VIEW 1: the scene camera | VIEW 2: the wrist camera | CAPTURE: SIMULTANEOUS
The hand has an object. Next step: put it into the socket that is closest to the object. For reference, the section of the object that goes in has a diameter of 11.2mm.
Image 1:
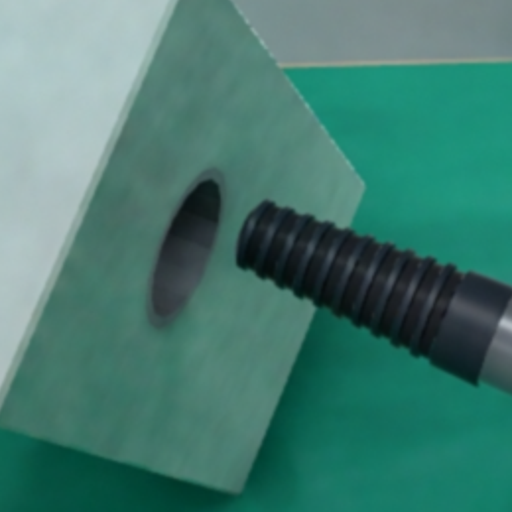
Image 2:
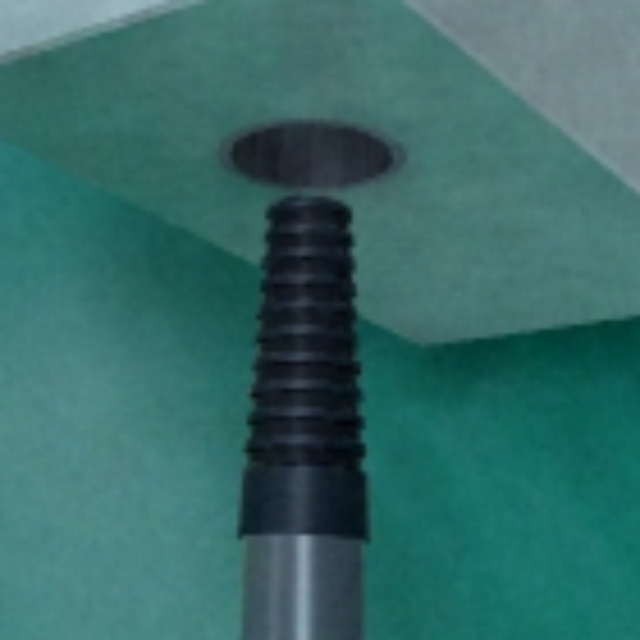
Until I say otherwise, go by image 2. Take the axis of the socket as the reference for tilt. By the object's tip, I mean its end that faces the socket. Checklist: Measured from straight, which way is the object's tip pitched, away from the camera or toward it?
The tip is pitched 4° toward the camera.
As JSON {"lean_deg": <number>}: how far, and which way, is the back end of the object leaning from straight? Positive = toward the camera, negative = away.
{"lean_deg": -4}
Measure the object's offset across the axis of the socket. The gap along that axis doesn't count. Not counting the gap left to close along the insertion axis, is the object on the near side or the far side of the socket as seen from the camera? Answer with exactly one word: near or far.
near
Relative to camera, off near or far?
Near
